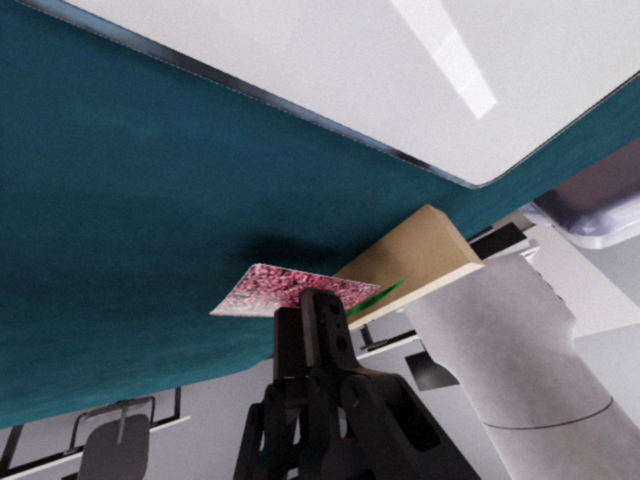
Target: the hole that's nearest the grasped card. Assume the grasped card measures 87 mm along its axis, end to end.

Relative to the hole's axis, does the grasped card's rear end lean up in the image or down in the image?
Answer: Up
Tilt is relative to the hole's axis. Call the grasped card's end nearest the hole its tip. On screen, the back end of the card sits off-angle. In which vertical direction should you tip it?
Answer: Down
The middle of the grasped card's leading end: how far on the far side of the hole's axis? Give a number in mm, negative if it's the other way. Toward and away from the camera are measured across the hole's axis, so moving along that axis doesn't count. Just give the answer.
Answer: 4.9
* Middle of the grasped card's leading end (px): (352, 305)
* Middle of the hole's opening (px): (364, 305)
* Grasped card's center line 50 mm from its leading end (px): (293, 300)
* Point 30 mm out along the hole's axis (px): (334, 308)
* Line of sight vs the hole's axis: 39°
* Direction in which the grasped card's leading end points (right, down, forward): [0.76, 0.24, 0.60]
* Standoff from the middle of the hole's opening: 7.7 mm
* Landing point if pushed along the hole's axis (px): (359, 304)
